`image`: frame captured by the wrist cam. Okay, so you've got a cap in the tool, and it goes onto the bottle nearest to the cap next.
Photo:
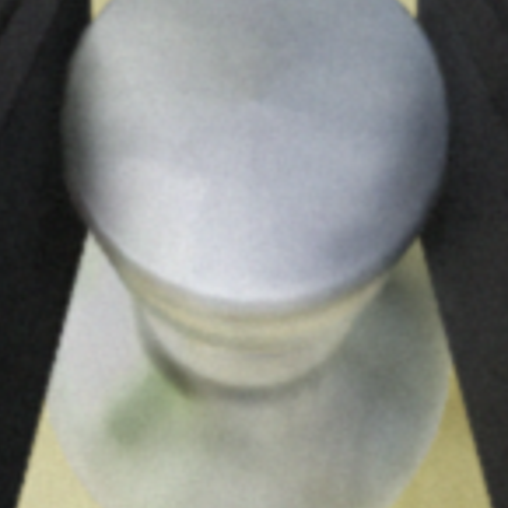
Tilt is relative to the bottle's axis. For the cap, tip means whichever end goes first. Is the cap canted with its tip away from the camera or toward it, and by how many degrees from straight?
Tip away from the camera, 2°
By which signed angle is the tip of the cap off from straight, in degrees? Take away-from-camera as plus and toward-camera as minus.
+2°
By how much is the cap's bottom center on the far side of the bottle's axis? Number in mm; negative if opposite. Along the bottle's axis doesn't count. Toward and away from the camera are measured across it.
0
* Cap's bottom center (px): [252, 191]
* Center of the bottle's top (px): [254, 209]
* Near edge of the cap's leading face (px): [242, 355]
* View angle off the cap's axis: 17°
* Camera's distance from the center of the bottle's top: 8.7 cm
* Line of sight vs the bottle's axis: 17°
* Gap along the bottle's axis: 5 mm
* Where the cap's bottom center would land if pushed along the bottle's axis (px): [252, 206]
